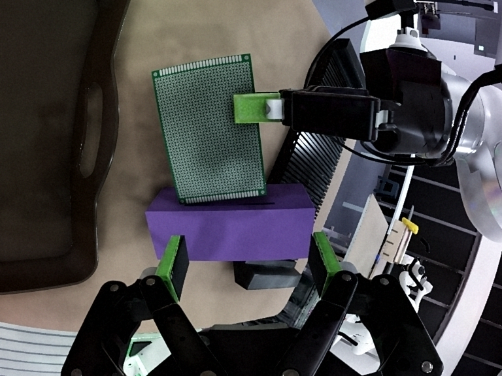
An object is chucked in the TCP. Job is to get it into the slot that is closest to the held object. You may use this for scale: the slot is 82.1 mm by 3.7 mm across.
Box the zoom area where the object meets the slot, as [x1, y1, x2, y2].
[110, 0, 350, 240]
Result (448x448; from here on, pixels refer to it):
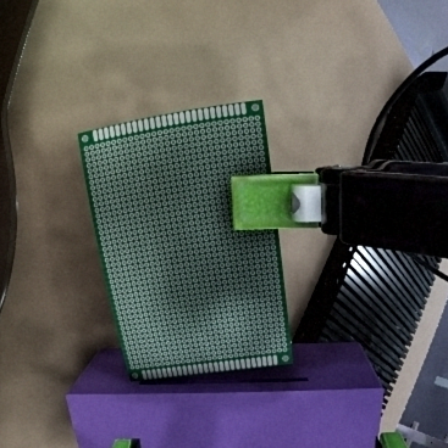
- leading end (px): [209, 372]
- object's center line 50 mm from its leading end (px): [191, 271]
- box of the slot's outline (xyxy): [138, 377, 308, 384]
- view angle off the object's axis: 65°
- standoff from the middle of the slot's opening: 4.5 mm
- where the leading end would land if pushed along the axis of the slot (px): [210, 380]

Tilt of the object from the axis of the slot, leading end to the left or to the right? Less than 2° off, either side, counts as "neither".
right

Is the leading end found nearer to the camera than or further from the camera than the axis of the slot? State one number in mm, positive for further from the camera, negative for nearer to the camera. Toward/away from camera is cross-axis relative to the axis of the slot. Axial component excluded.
1.9

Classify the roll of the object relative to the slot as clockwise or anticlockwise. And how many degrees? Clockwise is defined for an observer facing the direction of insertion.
0°
